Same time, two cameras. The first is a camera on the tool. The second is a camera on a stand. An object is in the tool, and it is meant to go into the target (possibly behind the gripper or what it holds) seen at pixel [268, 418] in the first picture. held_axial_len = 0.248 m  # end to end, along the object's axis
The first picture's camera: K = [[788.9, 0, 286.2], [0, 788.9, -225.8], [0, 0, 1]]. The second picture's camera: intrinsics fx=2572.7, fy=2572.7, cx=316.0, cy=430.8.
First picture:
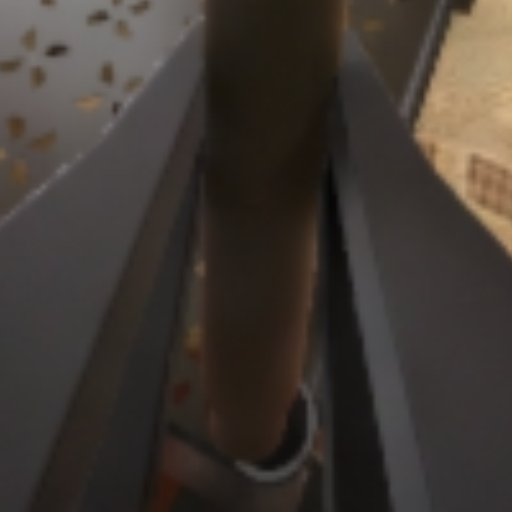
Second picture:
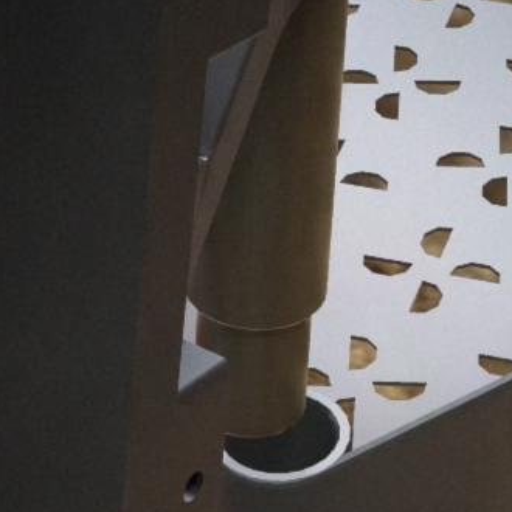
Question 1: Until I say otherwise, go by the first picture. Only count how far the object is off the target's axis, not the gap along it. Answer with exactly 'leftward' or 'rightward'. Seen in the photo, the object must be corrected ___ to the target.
rightward
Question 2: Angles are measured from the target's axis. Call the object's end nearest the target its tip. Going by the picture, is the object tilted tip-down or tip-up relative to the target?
tip-down
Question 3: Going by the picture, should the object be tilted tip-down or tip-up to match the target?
tip-up
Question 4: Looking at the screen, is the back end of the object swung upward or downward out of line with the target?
upward
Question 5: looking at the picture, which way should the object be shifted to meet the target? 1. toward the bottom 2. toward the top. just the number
2
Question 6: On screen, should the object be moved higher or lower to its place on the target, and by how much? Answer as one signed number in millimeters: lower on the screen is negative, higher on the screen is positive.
+0.8 mm
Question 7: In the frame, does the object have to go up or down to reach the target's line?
It has to go up in the frame.
